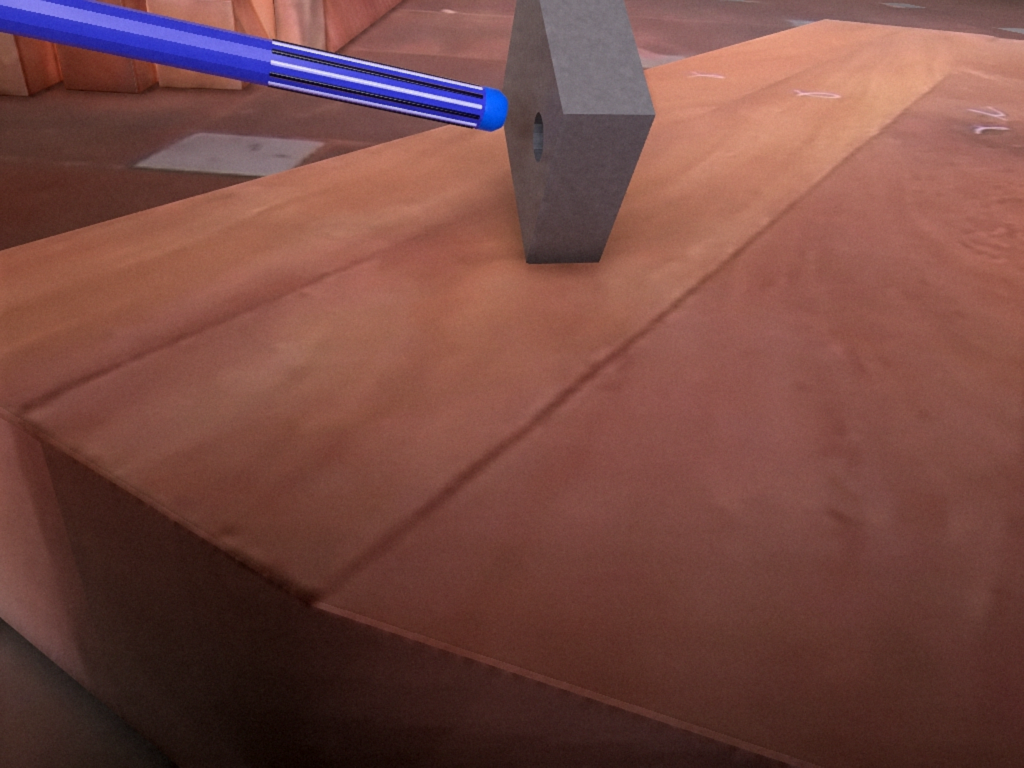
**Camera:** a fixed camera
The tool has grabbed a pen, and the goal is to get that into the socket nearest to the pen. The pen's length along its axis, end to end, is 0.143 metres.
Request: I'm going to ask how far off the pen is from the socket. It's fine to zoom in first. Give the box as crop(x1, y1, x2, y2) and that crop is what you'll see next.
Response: crop(260, 0, 580, 320)
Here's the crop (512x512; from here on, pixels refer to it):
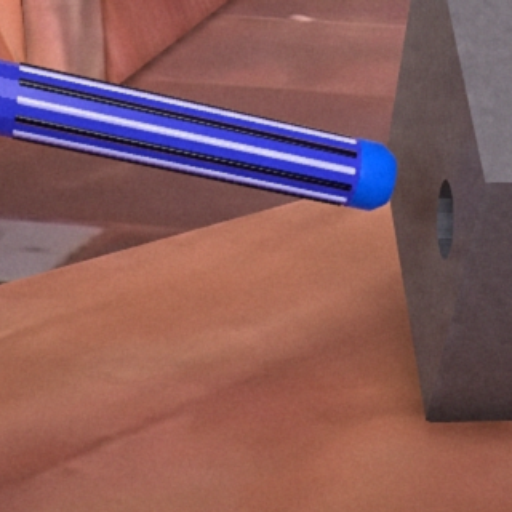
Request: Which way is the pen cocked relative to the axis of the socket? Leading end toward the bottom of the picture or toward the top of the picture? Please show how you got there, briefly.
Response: Leading end at (388, 180)
30 mm back along its center line: (92, 117)
If it were straight, that would be at (89, 177)
The difference has a component of 59.0 px toward the top of the picture
At about 10.95 px/mm, that's 59.0 / 10.95 = 5.4 mm
Its back end leans asin(5.4 / 30) = 10° that way, so its leading end points toward the bottom of the picture
Answer: Down
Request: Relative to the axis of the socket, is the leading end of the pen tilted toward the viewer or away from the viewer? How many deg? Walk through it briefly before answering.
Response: If it were straight, the pen would be seen about 80° from end-on
It's seen about 73° from end-on
Its back end leans 80 - 73 = 7° toward the viewer, so its leading end points away from the viewer
Answer: 7 degrees away
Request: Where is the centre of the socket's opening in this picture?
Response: (445, 220)
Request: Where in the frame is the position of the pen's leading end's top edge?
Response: (394, 145)
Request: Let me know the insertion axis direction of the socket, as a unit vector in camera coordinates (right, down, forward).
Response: [0.98, -0.05, 0.18]
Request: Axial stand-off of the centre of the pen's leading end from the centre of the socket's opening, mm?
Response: 6.4 mm
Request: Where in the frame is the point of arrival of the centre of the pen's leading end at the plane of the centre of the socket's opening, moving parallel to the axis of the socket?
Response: (448, 180)
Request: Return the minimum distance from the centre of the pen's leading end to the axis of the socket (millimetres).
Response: 4.2
